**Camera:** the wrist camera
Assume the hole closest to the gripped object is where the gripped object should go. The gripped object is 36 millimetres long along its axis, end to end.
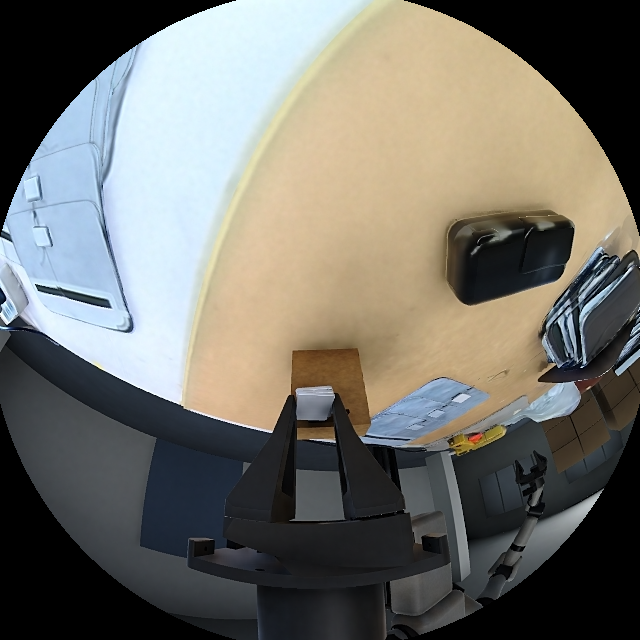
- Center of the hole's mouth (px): [329, 416]
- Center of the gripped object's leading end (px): [315, 416]
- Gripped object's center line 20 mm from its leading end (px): [315, 403]
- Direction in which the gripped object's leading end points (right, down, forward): [-0.01, 0.76, 0.65]
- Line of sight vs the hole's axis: 22°
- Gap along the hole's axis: 0 mm
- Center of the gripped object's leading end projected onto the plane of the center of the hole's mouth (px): [315, 417]
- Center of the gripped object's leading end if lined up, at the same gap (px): [329, 416]
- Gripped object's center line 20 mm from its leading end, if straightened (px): [314, 404]
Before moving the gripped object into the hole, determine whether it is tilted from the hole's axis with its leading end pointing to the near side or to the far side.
Near side
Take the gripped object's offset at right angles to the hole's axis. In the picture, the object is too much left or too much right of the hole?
Too much left
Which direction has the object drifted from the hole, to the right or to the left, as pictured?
It has drifted to the left.
